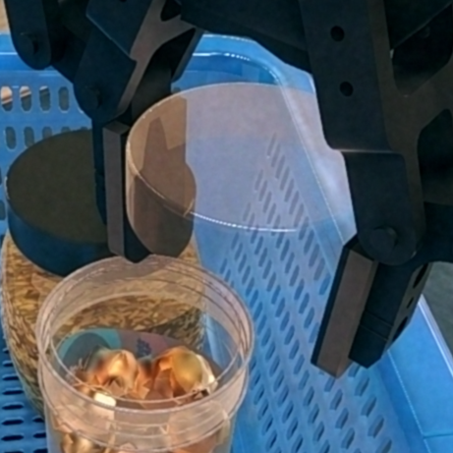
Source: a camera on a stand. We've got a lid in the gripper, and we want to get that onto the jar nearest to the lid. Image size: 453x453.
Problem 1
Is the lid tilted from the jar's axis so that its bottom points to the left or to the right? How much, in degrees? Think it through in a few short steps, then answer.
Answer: Bottom at [250, 204]
10 mm back along its center line: [255, 167]
If it were straight, that would be at [256, 167]
The difference has a component of 1.4 px to the left
At about 4.71 px/mm, that's 1.4 / 4.71 = 0.3 mm
Its tail end leans asin(0.3 / 10) = 2° that way, so its bottom points to the right
So: right, 2 degrees

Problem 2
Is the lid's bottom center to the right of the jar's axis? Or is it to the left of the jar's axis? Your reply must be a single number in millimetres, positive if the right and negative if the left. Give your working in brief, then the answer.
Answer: Bottom at [250, 204], jar at [146, 326]
Gap along the axis ≈ 40.4 mm
Pushed straight on, it lands at [231, 330]
Its miss has a component of 85.0 px to the right
Scale that way ≈ 3.96 px/mm
Offset = 85.0 / 3.96 = 21.5 mm
So: +21.5

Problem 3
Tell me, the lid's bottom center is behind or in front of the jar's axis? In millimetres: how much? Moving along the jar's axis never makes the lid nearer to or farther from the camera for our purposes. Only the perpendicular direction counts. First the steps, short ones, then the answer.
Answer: Bottom at [250, 204], jar at [146, 326]
Gap along the axis ≈ 40.4 mm
Pushed straight on, it lands at [231, 330]
Its miss has a component of 4.9 px away from the viewer
Scale that way ≈ 2.88 px/mm
Offset = 4.9 / 2.88 = 1.7 mm
So: behind, 1.7 mm
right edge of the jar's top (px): [255, 337]
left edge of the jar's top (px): [36, 315]
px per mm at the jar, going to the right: 4.0
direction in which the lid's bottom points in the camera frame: [-0.06, 0.71, 0.70]
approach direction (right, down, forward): [-0.09, 0.70, 0.71]
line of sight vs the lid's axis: 53 degrees
